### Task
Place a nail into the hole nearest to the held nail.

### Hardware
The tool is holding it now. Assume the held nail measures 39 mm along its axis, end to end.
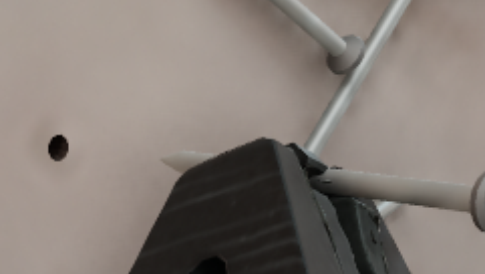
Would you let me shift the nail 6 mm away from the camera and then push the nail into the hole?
No. That move goes the wrong way. Swing the nail's rear end 5° away from the camera, pivoting on its leading end. Shift the nail 6 mm toward the camera. Then guide it straight in.
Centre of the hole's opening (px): (58, 147)
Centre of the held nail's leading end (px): (161, 159)
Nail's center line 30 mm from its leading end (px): (411, 191)
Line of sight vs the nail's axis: 39°
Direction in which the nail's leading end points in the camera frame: [-0.62, -0.02, 0.79]
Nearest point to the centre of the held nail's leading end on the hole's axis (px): (109, 153)
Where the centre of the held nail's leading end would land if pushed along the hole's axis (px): (110, 153)
